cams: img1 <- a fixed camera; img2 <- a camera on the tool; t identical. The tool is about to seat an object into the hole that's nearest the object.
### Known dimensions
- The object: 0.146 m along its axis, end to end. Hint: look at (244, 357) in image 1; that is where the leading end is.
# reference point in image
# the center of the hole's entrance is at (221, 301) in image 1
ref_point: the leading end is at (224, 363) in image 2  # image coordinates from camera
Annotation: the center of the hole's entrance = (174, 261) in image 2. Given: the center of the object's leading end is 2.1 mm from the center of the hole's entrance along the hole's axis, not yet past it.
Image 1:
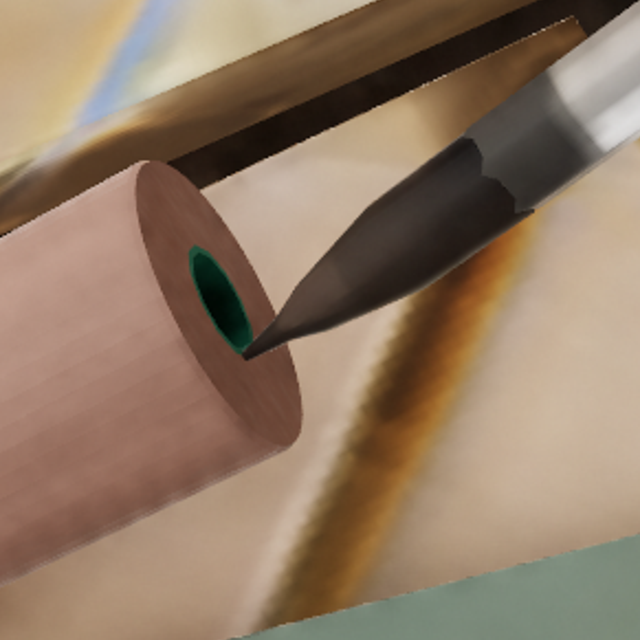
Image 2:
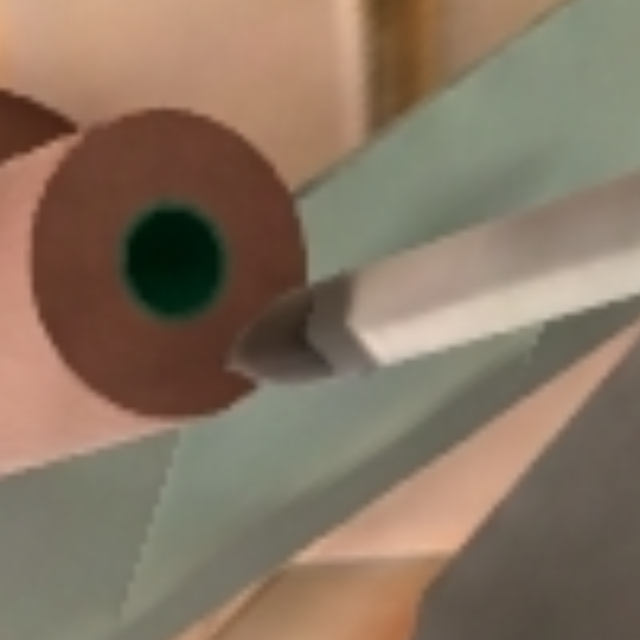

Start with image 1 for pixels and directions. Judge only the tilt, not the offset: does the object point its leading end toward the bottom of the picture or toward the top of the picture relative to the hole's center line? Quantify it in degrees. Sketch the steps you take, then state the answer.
Leading end at (244, 357)
30 mm back along its center line: (559, 128)
If it were straight, that would be at (597, 180)
The difference has a component of 64.1 px toward the top of the picture
At about 13.85 px/mm, that's 64.1 / 13.85 = 4.6 mm
Its tail end leans asin(4.6 / 30) = 9° that way, so its leading end points toward the bottom of the picture
Answer: Down, 9°
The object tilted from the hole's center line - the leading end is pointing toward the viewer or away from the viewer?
Away
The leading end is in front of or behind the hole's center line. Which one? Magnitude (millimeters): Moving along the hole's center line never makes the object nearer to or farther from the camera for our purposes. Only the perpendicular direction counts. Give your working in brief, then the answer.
Image 1: leading end at (244, 357), hole at (221, 301)
Image 2: leading end at (224, 363), hole at (174, 261)
Let g be the gap along the axis, d the offset away from image 1's camera, and s the offset downward in image 1
s ≈ 4.8 mm
In image 1 it looks -0.4 mm out along the axis: 0.96 g + 0.29 d = -0.4
In image 2 it looks 9.4 mm across the axis (down is positive): -0.87 d + 0.49 s = 9.4
Solving: g = 2.0 mm, d = -8.1 mm
Answer: In front, 8.1 mm
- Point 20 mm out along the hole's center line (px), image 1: (438, 190)
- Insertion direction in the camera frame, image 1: [-0.84, 0.44, 0.32]
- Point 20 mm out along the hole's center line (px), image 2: (310, 212)
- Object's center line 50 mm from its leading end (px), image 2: (514, 272)
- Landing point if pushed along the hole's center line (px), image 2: (211, 367)
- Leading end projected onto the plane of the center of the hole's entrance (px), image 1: (221, 368)
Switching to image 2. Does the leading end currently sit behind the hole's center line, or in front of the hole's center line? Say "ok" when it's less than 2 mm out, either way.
ok
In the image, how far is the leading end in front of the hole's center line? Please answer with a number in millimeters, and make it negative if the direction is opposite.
-0.6
